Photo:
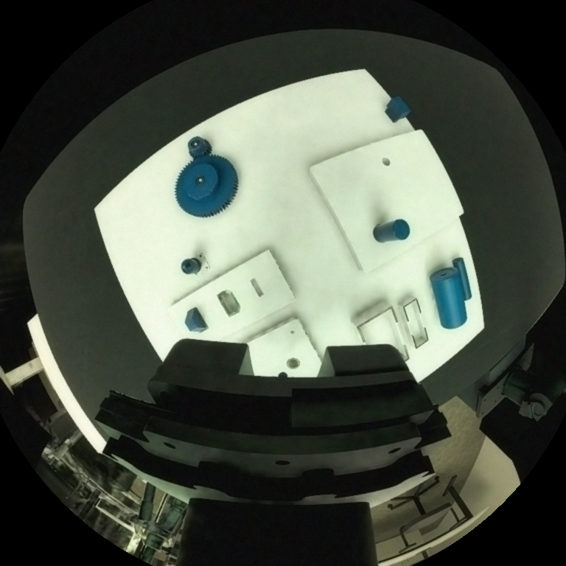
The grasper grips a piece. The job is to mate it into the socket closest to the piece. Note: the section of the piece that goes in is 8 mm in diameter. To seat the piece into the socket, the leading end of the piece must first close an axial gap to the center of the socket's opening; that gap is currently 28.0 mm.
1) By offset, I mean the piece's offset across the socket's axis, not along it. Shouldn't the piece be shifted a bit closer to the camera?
No

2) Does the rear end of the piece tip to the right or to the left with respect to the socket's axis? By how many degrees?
Unclear from this view: probably between 50 deg left and 9 deg right. I'd look again from closer, or from another side.

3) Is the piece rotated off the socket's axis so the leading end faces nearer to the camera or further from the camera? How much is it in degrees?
Unclear from this view: somewhere between 24 deg nearer and 35 deg further. A closer look or another angle would help.
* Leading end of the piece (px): (282, 376)
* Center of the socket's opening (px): (293, 363)
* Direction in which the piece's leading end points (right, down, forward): [0.00, 0.02, 1.00]
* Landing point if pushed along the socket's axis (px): (282, 360)
